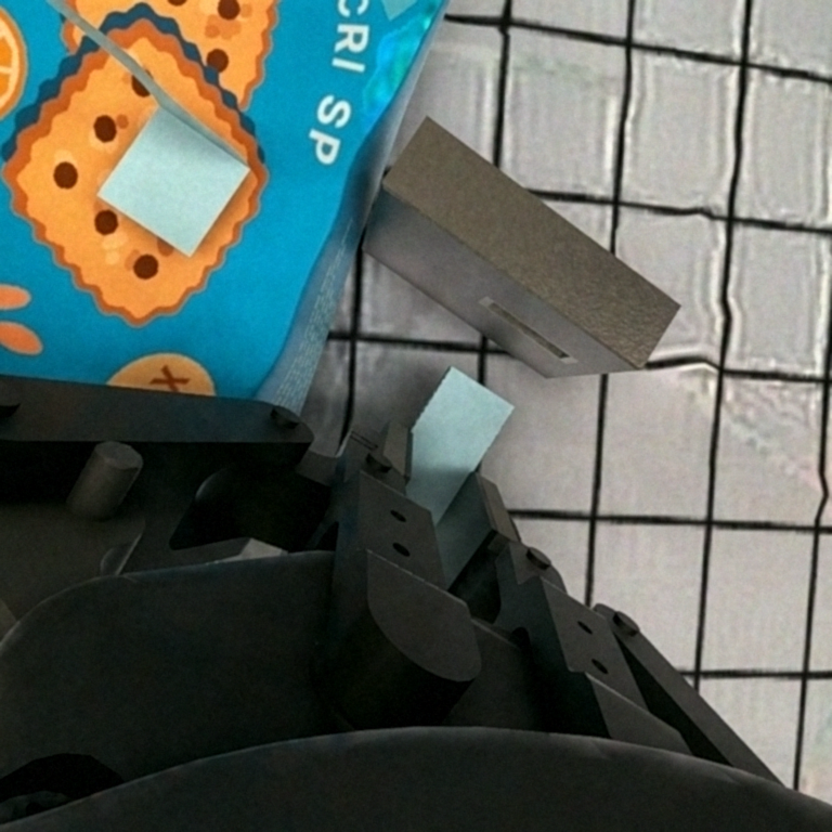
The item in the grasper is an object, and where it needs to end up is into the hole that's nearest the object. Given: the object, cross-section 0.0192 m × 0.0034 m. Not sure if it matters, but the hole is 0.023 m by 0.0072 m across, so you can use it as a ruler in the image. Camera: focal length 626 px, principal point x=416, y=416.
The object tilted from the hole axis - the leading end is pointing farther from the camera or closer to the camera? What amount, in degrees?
6° closer
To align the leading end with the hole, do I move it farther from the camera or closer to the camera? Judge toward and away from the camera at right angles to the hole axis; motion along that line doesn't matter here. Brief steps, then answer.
Leading end at x=482, y=386, hole at x=527, y=331
Gap along the axis ≈ 16.6 mm
Pushed straight in, it lands at x=517, y=331
Its miss has a component of 5.7 px farther from the camera
Scale that way ≈ 1.07 px/mm
Offset = 5.7 / 1.07 = 5.3 mm
Answer: Closer
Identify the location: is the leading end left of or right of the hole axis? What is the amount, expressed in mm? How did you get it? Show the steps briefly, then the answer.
Leading end at x=482, y=386, hole at x=527, y=331
Gap along the axis ≈ 16.6 mm
Pushed straight in, it lands at x=517, y=331
Its miss has a component of 8.7 px left
Scale that way ≈ 4.03 px/mm
Offset = 8.7 / 4.03 = 2.2 mm
Answer: 2.2 mm left
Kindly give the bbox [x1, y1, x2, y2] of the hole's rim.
[485, 302, 571, 358]
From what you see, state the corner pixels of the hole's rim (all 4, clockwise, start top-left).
x=485, y=306, x=493, y=302, x=571, y=356, x=559, y=358
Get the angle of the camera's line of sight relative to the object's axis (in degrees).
87
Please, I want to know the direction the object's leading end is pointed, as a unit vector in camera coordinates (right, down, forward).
[0.53, -0.84, -0.04]
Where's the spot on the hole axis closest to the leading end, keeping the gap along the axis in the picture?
x=491, y=388
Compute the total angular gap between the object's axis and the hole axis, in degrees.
6
